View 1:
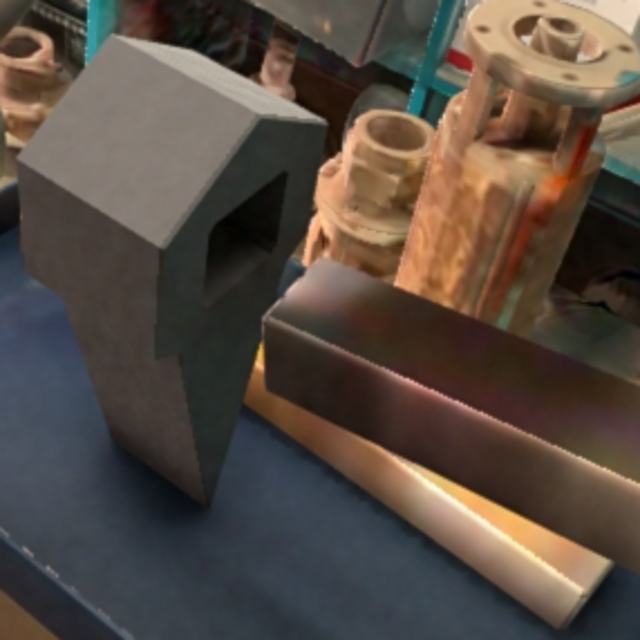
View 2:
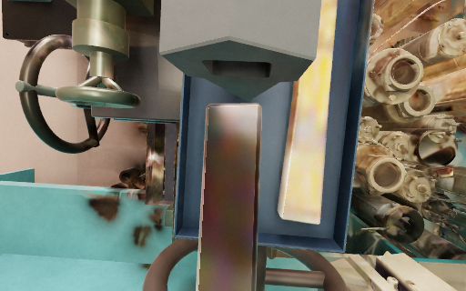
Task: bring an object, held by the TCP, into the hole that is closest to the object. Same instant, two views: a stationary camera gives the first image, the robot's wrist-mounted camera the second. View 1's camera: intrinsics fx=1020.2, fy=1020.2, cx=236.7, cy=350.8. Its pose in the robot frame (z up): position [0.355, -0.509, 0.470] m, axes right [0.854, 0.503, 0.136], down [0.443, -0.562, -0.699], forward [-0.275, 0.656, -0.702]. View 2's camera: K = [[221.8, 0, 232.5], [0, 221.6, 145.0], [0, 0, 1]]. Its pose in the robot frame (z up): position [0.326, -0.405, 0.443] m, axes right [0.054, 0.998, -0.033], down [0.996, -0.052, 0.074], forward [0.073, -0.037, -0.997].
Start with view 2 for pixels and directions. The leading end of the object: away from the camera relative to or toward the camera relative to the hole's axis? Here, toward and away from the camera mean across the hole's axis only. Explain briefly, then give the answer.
View 2: leading end at (236, 108), hole at (238, 69)
View 1: leading end at (289, 320), hole at (245, 240)
Let g be the gap along the axis, d the offset away from view 2's camera, and s the offset to the right in view 2
s ≈ 0.2 mm
In view 2 it looks 11.8 mm out along the axis: 0.97 g + 0.25 d = 11.8
In view 1 it looks 6.7 mm across the axis (down is positive): 0.75 d - 0.66 s = 6.7
Solving: g = 9.8 mm, d = 9.1 mm
Answer: away

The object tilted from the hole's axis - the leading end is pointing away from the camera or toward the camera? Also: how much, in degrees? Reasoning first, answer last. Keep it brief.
Leading end at (236, 108)
50 mm back along its center line: (228, 266)
If it were straight, that would be at (226, 254)
The difference has a component of 13.0 px toward the camera
At about 1.81 px/mm, that's 13.0 / 1.81 = 7.2 mm
Its back end leans asin(7.2 / 50) = 8° that way, so its leading end points away from the camera
Answer: away, 8 degrees
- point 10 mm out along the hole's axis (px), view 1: (301, 274)
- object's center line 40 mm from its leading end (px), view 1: (549, 439)
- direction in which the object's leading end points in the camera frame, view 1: [-0.81, -0.39, 0.44]
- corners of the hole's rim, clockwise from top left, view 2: (200, 59), (272, 62), (269, 78), (212, 75)
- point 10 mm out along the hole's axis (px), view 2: (236, 105)
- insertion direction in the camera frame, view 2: [0.07, -0.99, -0.08]
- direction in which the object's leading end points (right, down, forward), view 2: [0.05, -1.00, 0.07]
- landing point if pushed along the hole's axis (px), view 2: (238, 77)
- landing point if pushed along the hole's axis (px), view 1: (236, 287)
